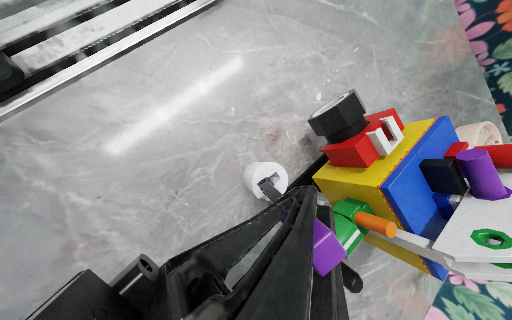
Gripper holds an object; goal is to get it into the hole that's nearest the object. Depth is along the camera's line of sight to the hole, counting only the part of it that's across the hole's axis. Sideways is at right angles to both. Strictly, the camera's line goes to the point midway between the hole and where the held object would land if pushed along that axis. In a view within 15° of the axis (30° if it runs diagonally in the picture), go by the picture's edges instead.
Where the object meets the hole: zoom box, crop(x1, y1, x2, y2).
crop(230, 130, 330, 230)
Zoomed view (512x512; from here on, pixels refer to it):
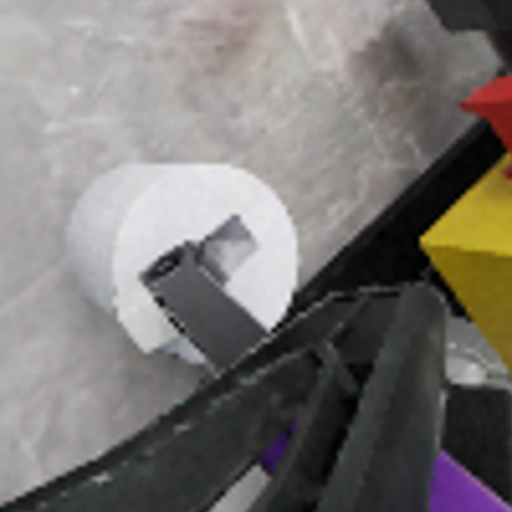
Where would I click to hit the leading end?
(163,281)
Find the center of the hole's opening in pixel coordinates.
(210,262)
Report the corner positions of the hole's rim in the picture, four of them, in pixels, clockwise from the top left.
(157,278), (235,210), (262,247), (185,315)
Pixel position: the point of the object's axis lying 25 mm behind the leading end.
(190,314)
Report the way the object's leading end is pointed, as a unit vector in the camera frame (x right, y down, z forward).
[-0.16, -0.08, 0.98]
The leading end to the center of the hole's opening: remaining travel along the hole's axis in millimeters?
Unclear at this size: roughly 0 to 6 mm. A closer look would help.
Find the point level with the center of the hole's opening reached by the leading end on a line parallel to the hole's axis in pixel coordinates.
(160,280)
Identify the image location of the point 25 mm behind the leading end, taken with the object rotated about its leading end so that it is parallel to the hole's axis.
(207,301)
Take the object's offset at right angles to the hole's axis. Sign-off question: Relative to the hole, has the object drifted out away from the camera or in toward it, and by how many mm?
In toward the camera, 10 mm
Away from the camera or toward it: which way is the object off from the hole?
toward
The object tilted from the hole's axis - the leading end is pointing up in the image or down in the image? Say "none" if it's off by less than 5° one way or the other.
up
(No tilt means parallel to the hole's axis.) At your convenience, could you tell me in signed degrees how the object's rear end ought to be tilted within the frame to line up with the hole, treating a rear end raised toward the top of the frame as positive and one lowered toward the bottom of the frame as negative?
+7.7°
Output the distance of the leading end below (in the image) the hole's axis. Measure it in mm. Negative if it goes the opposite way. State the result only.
+8
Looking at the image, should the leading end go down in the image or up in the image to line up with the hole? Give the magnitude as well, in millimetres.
8 mm up
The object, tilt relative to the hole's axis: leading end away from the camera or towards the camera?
away
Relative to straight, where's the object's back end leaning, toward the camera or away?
It's leaning toward the camera.
